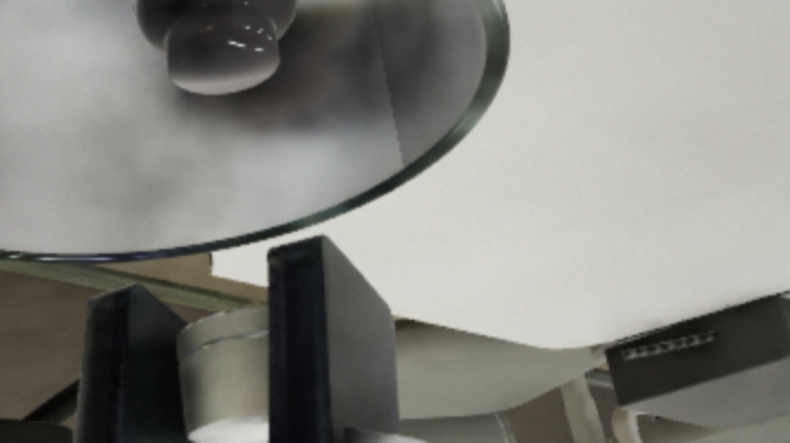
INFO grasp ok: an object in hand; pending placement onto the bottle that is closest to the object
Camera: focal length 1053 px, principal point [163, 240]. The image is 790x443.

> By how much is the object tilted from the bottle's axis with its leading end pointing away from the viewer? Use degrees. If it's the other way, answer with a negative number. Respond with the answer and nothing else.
1

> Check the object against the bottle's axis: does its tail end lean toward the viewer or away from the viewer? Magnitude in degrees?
Toward, 1°

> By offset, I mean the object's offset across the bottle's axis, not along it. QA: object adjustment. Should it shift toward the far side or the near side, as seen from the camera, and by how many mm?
Near side, 3 mm
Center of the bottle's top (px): [223, 65]
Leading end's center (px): [257, 331]
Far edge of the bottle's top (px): [227, 93]
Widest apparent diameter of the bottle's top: 111 px
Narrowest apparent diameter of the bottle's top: 57 px
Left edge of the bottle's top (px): [167, 73]
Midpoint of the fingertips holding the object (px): [238, 302]
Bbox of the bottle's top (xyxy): [169, 34, 279, 93]
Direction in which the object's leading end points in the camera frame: [-0.08, -0.92, 0.39]
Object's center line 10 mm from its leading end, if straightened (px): [267, 406]
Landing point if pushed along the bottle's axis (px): [225, 75]
